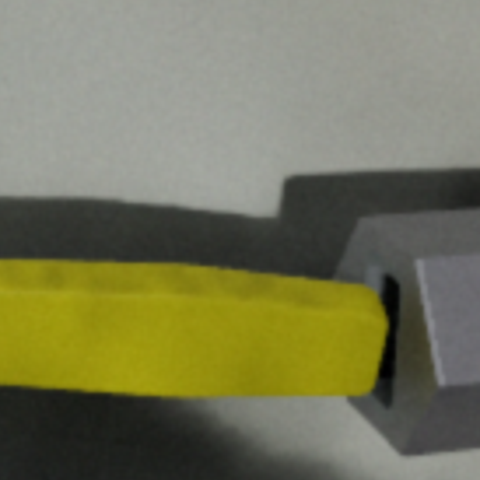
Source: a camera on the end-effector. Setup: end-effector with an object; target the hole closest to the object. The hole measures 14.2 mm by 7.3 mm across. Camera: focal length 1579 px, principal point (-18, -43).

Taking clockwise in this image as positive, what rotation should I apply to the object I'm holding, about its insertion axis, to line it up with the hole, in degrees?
-13°

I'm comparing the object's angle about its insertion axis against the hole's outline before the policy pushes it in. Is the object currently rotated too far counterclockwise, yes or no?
No.

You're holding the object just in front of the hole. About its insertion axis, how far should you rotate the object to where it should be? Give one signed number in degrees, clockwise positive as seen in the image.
-13°

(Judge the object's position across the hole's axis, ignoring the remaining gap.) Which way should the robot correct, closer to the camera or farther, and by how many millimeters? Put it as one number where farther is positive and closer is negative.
+3.4 mm

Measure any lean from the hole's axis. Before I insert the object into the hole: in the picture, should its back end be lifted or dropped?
Dropped

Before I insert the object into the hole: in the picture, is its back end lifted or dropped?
Lifted

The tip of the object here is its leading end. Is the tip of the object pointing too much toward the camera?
Yes

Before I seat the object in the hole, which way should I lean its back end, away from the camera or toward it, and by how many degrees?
Toward the camera, by 8 degrees.

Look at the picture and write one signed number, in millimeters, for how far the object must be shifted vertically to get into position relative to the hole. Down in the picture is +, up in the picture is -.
-0.7 mm

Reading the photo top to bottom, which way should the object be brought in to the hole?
Toward the top
